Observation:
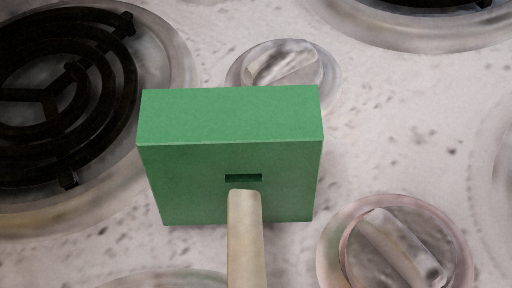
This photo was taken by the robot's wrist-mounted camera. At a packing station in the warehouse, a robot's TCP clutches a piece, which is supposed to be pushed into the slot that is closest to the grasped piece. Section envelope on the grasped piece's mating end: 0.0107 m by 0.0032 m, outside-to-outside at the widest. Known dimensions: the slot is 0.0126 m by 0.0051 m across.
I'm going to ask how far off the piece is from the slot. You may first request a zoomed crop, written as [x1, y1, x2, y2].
[170, 138, 320, 288]
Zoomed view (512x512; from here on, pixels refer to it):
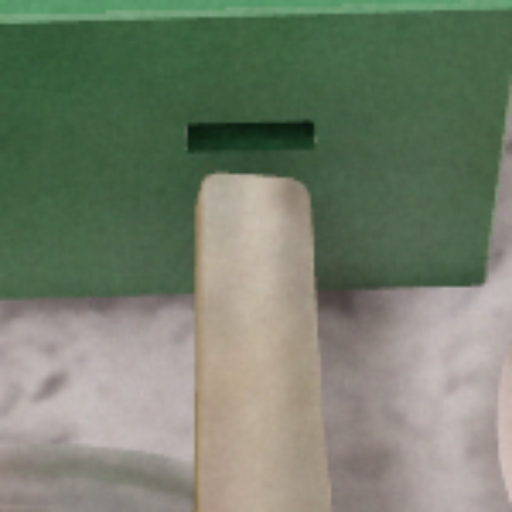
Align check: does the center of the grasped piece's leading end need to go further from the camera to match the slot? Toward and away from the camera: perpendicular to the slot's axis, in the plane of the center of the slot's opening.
yes
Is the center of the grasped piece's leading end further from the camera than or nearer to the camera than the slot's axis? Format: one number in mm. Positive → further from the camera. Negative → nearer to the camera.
-2.4
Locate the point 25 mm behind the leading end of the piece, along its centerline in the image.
(253, 440)
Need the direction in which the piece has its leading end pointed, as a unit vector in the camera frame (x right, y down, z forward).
[-0.01, -0.85, 0.52]
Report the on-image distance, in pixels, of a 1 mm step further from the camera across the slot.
5.5
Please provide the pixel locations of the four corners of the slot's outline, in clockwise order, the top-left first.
(183, 124), (314, 120), (315, 148), (187, 152)
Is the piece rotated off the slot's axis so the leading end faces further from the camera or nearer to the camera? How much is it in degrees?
nearer, 4.3°
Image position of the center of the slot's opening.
(250, 136)
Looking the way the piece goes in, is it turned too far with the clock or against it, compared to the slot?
With it
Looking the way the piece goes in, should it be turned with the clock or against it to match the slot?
Against it
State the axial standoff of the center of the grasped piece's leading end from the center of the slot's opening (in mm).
6.6 mm
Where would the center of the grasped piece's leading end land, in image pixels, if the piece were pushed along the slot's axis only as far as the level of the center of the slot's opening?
(252, 123)
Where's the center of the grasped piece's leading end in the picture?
(253, 182)
